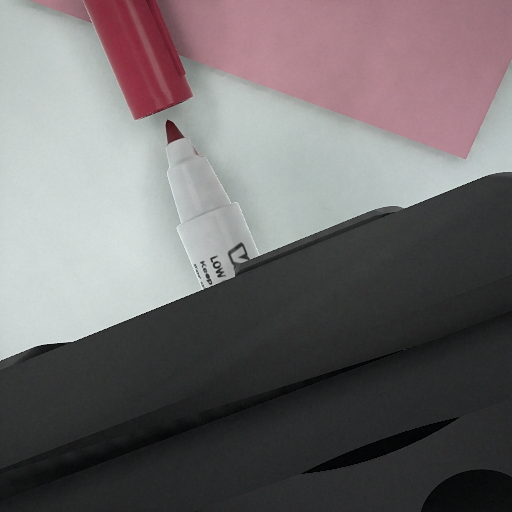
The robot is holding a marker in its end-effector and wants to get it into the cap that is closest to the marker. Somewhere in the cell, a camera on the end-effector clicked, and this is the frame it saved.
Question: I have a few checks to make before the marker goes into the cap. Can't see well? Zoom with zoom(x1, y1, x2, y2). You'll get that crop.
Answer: zoom(80, 80, 230, 230)
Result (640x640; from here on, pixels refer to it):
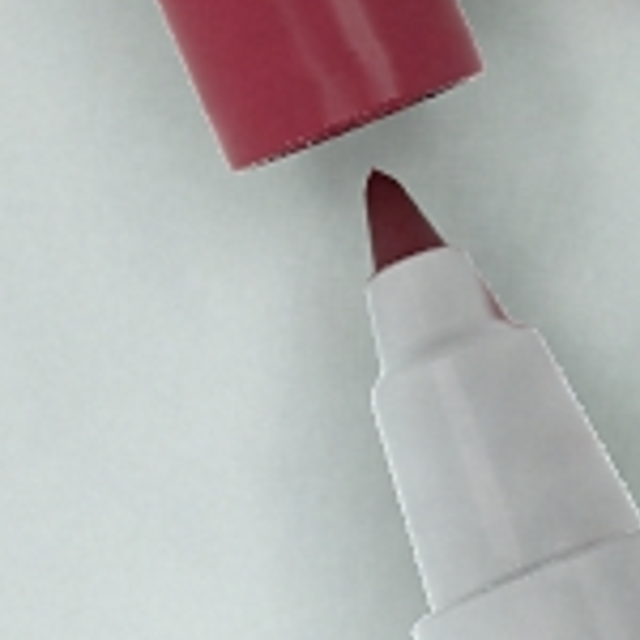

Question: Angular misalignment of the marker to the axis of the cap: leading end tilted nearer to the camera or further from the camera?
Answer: further

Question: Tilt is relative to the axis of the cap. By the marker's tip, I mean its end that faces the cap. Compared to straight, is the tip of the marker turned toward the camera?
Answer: No

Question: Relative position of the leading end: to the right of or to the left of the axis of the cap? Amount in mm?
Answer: 0.3 mm left

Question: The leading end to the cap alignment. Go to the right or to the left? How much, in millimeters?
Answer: 0.3 mm right

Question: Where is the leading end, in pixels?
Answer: (372, 167)

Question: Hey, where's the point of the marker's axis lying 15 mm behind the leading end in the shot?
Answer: (474, 412)

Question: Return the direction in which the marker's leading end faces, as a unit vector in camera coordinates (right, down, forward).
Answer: [-0.38, -0.92, -0.05]

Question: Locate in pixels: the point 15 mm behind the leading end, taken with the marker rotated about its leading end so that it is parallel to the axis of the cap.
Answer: (477, 412)

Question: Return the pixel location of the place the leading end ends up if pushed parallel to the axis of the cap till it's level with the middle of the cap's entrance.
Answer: (355, 126)
